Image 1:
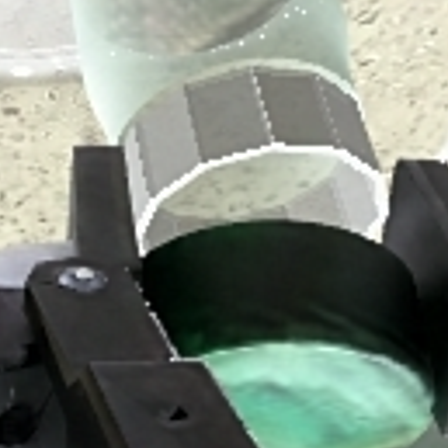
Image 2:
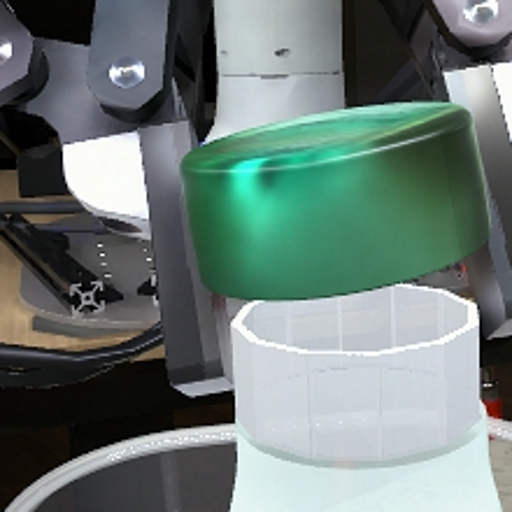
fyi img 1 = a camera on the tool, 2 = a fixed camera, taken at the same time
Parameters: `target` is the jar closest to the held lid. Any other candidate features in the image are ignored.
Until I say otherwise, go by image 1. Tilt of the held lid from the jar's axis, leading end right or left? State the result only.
Right
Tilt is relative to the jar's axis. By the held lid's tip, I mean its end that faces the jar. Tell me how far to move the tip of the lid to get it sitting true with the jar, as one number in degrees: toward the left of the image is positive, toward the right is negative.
7.8°
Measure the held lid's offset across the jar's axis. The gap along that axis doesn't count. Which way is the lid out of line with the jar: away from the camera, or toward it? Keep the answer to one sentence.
It is out of line away from the camera.
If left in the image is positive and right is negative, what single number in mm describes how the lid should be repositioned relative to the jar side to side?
-2.7 mm
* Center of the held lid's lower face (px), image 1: [260, 305]
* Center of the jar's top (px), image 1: [259, 227]
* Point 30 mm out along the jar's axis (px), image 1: [312, 421]
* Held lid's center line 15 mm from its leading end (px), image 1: [269, 405]
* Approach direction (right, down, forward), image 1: [-0.10, -0.77, 0.63]
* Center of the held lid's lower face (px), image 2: [344, 250]
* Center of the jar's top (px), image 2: [355, 314]
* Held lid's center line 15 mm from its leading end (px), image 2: [326, 147]
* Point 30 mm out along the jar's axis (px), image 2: [348, 109]
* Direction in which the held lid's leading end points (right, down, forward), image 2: [0.17, 0.97, 0.16]
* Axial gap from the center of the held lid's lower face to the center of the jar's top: 10.4 mm
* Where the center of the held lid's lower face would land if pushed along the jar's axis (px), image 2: [347, 322]
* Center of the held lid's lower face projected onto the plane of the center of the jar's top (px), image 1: [244, 244]
